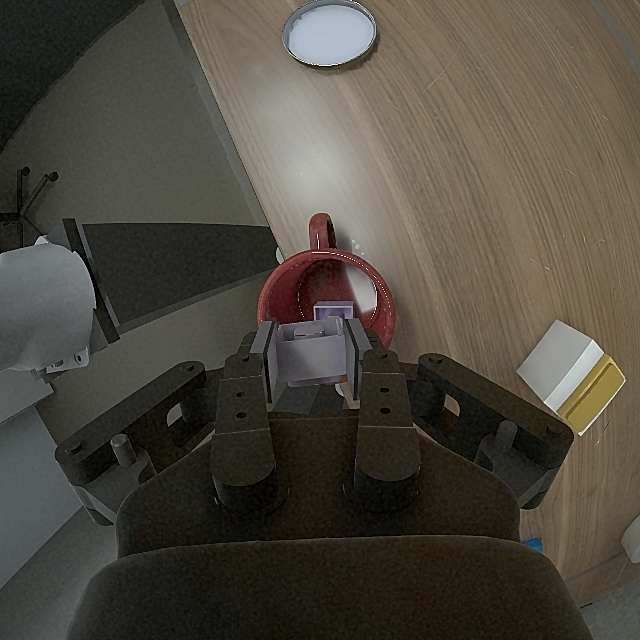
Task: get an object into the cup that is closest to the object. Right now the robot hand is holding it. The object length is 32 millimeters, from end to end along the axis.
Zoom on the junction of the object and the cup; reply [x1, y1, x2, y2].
[160, 200, 420, 460]
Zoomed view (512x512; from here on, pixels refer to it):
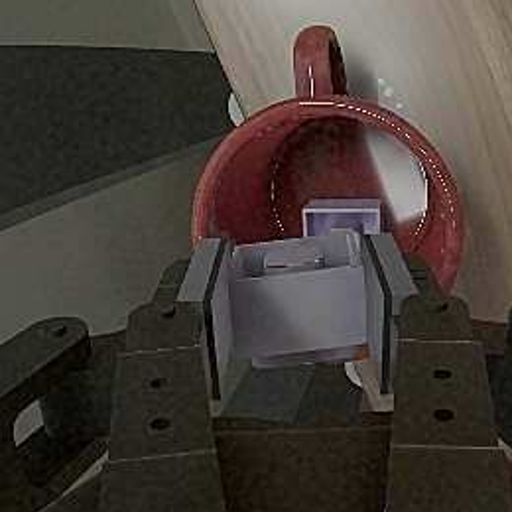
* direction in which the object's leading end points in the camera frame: [-0.04, -0.25, 0.97]
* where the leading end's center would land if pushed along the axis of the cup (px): (319,237)
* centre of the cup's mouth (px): (323,236)
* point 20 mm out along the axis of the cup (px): (312,253)
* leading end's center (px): (297,271)
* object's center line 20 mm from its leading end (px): (298,296)
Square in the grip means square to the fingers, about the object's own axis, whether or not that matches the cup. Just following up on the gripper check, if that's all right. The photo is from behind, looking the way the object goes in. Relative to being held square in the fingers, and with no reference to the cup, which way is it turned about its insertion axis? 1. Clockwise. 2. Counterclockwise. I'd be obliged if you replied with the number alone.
2
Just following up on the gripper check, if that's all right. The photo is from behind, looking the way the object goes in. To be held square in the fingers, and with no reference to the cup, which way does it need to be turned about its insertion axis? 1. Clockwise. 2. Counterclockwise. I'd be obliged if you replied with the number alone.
1
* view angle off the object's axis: 18°
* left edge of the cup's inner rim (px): (204,231)
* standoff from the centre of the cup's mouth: 37.6 mm
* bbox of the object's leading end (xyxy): [235, 231, 358, 311]
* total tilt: 12°
